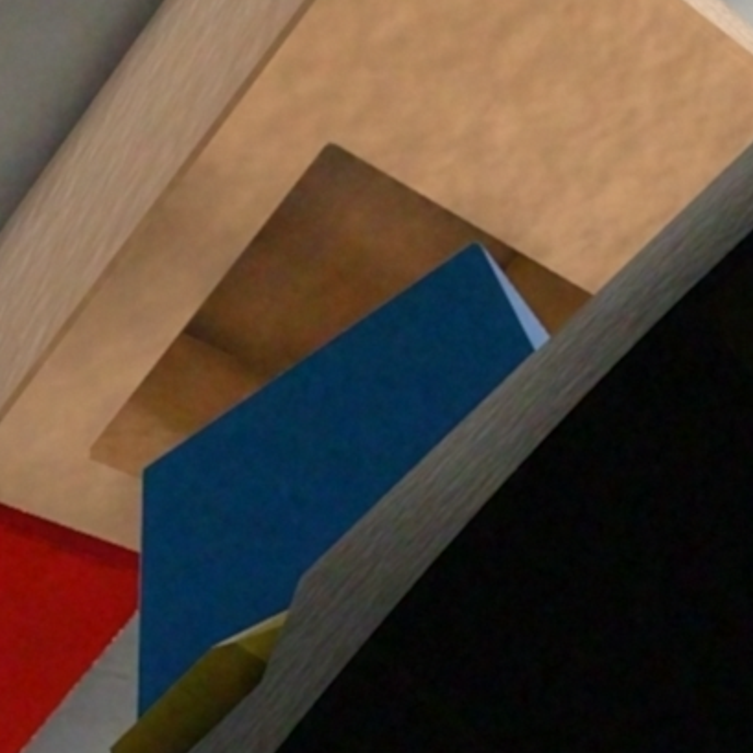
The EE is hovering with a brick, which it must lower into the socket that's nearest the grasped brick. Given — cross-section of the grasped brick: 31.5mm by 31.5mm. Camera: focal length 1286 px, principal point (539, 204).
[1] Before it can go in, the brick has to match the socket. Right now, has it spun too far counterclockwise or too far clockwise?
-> clockwise

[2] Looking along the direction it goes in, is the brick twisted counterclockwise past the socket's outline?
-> No.

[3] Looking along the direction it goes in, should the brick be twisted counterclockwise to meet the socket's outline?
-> Yes.

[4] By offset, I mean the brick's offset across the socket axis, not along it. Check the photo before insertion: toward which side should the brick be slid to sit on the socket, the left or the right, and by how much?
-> The left, 1.6 mm

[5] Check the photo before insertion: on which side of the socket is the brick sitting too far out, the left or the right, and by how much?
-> The right, 1.6 mm

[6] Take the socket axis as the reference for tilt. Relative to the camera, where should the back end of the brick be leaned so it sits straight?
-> Away from the camera
